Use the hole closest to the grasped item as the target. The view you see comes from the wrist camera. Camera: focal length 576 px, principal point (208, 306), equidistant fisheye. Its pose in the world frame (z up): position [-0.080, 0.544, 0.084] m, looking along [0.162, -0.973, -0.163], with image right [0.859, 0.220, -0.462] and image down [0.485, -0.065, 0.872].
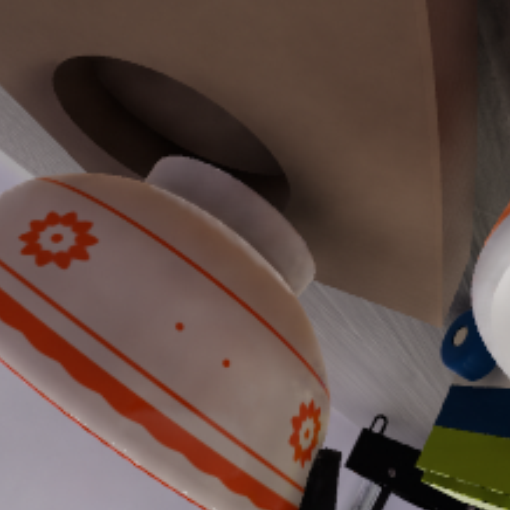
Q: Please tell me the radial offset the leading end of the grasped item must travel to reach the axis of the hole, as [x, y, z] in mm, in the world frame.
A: [-25.4, -1.8, 0.0]
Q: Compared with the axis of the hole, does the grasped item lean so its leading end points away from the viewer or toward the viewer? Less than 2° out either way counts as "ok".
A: ok
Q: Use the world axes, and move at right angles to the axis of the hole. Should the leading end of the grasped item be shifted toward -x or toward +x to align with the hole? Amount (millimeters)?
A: -x, 25 mm
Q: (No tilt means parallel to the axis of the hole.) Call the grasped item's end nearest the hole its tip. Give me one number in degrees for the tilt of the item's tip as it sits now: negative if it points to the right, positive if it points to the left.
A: -8°
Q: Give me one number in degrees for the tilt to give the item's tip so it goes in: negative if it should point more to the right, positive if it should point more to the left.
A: +8°
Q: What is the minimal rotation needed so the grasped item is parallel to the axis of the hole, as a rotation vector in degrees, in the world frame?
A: [0, 9, 0]
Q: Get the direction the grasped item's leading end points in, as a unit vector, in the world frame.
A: [0.15, -0.01, -0.99]
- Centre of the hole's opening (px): (167, 145)
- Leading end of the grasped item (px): (234, 221)
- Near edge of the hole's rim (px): (186, 85)
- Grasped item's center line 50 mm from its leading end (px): (118, 376)
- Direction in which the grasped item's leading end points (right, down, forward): [0.58, -0.79, 0.19]
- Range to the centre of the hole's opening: 15.5 cm
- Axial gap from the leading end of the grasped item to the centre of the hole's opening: 9 mm
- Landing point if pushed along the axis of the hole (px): (250, 191)
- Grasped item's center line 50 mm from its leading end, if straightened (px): (143, 392)
